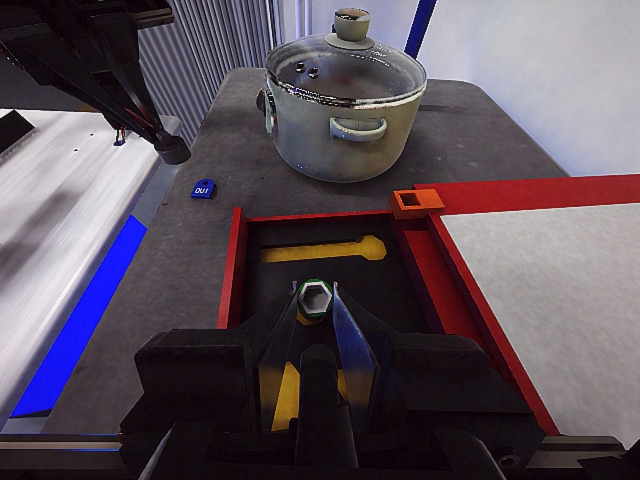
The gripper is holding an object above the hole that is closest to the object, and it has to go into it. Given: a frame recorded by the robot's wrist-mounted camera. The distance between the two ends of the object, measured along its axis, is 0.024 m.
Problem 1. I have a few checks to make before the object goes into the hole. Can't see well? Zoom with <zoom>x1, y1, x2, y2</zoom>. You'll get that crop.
<zoom>270, 260, 370, 360</zoom>
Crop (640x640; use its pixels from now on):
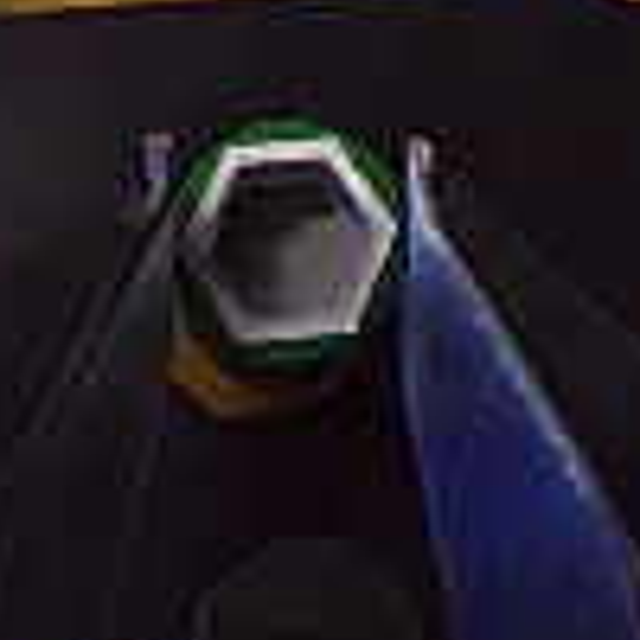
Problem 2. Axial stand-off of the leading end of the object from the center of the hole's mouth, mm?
Can't tell exactly when looking along the axis: roughly 0 to 16 mm. A look from the side would help.
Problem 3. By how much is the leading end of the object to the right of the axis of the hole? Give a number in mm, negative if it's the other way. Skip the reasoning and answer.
+3.0
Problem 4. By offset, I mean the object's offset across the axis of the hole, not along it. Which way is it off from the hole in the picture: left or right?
Right
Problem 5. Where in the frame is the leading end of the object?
(283, 282)
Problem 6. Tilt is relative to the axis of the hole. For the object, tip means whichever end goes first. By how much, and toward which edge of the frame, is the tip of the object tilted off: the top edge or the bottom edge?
5° toward the top edge
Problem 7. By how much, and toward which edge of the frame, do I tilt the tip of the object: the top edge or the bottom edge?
5° toward the bottom edge
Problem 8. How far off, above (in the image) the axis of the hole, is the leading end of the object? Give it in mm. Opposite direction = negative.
-0.1
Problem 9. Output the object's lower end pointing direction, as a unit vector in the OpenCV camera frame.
[-0.05, 0.46, 0.89]
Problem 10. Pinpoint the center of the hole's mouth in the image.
(254, 297)
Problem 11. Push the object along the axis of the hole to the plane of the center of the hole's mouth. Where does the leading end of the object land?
(281, 298)
